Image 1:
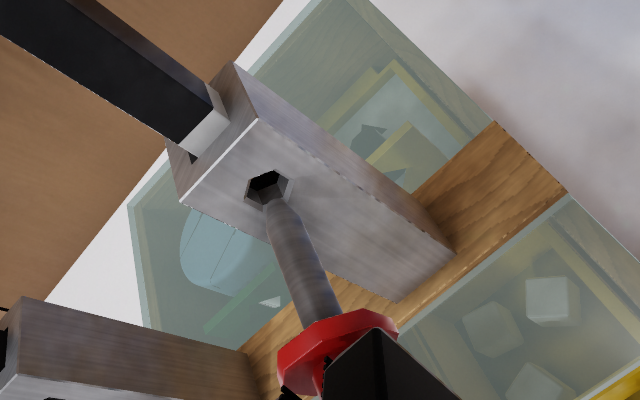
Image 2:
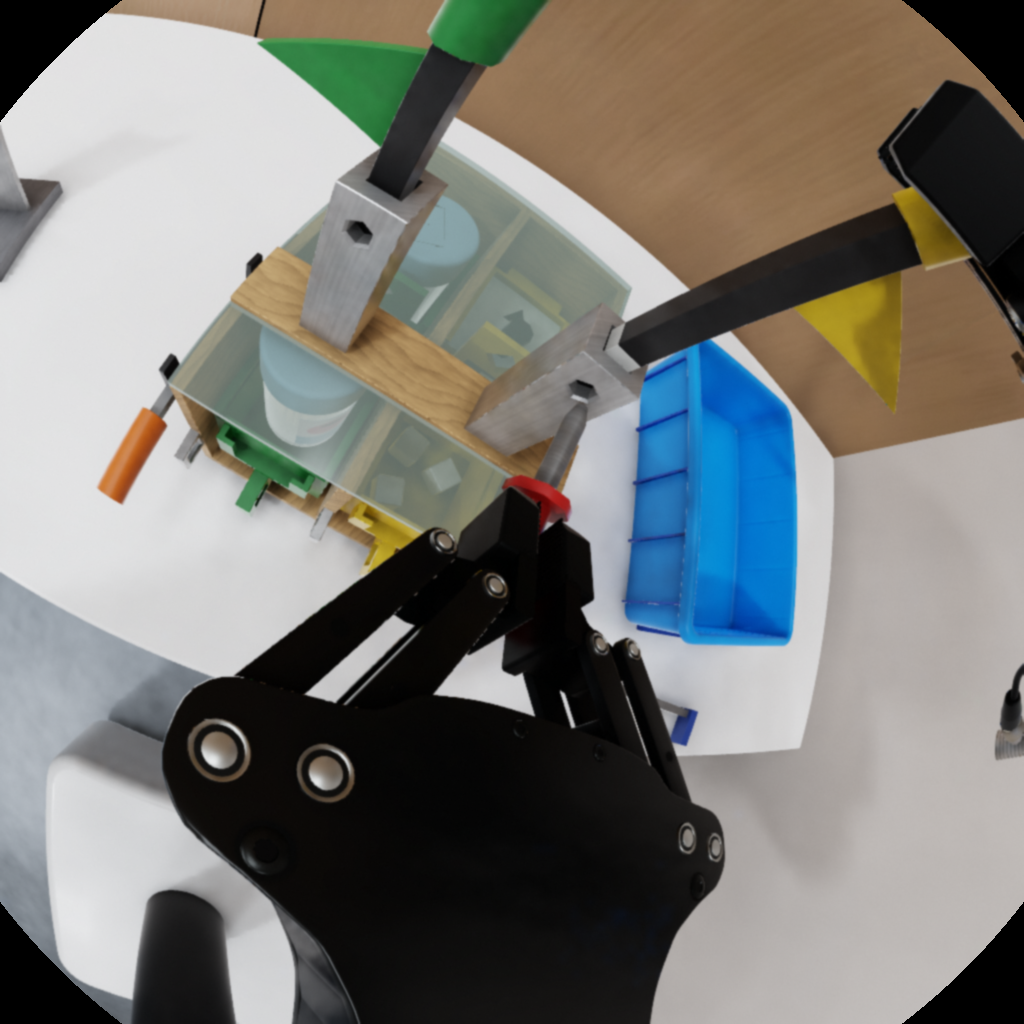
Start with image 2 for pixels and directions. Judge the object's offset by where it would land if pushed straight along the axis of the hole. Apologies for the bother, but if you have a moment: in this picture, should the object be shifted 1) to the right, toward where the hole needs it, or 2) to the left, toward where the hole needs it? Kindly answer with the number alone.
2
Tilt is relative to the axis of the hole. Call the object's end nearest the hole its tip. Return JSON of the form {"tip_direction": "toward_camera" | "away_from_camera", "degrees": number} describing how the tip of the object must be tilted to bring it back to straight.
{"tip_direction": "away_from_camera", "degrees": 2}
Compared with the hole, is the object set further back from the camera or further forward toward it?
Further forward
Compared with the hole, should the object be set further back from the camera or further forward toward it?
Further back
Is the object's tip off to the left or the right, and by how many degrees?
The right, 4°
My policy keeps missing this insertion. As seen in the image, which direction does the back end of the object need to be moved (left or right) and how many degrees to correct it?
Right, 4 degrees
